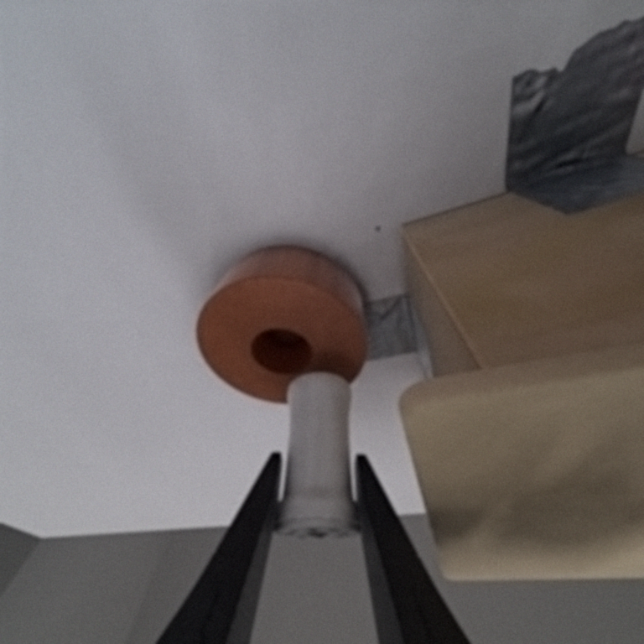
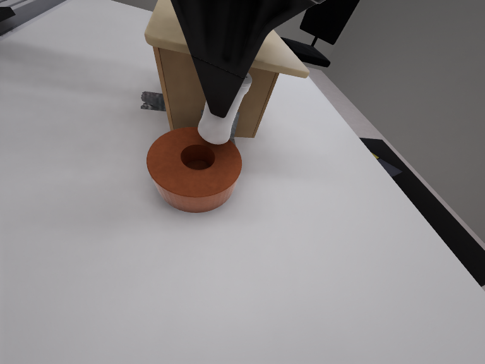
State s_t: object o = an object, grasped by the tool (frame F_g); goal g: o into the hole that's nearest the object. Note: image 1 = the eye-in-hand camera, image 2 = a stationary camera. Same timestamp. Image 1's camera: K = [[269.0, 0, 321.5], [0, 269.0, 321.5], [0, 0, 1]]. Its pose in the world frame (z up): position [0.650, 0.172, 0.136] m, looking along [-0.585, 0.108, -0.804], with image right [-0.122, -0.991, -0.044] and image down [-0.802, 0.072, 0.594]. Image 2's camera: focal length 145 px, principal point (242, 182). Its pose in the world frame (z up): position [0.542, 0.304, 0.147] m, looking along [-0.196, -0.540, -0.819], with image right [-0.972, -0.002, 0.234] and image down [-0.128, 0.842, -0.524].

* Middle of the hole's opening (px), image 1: (281, 352)
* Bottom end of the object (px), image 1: (320, 389)
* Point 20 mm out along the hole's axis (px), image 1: (274, 383)
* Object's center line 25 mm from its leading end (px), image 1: (319, 442)
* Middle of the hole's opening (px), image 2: (198, 156)
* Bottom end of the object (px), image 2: (213, 133)
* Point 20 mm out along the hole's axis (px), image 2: (198, 140)
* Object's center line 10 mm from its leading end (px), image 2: (216, 125)
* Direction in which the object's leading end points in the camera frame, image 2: [-0.38, 0.51, 0.77]
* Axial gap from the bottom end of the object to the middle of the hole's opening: 14.8 mm
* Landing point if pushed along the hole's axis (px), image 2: (212, 144)
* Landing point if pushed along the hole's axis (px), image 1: (321, 366)

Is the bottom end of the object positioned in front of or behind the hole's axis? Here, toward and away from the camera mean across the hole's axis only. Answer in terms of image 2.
Behind

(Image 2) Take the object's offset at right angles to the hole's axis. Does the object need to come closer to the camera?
Yes.
